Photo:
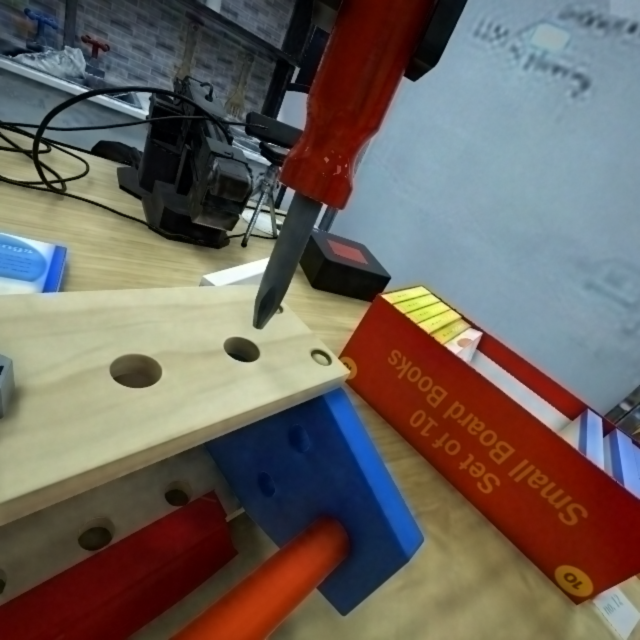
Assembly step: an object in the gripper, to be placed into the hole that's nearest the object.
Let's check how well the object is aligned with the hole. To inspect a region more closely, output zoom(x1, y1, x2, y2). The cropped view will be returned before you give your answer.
zoom(180, 270, 300, 390)
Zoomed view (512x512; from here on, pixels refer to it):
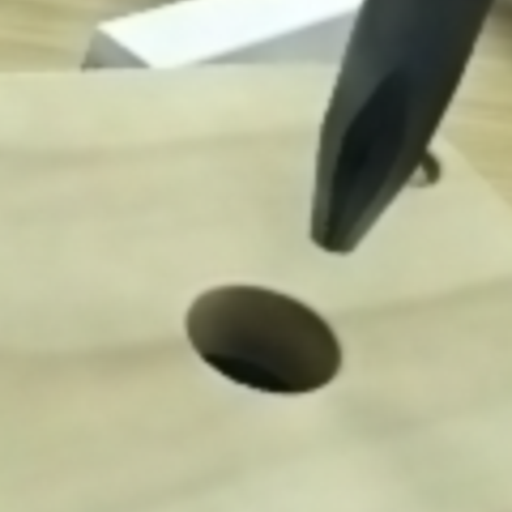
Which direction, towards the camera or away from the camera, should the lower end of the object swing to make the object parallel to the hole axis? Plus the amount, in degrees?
Away, 8.8 deg
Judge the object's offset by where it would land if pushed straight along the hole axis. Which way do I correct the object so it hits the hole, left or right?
left
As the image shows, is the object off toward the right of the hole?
Yes
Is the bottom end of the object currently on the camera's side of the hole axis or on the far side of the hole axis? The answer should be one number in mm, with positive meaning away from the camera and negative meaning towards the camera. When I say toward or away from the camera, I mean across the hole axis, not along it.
1
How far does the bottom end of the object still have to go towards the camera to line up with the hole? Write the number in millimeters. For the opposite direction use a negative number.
1
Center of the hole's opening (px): (265,336)
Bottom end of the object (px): (330,244)
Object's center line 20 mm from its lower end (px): (408,49)
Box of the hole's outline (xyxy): [187, 284, 340, 392]
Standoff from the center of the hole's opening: 11 mm
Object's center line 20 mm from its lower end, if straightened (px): (410,64)
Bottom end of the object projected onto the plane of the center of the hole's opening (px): (289,336)
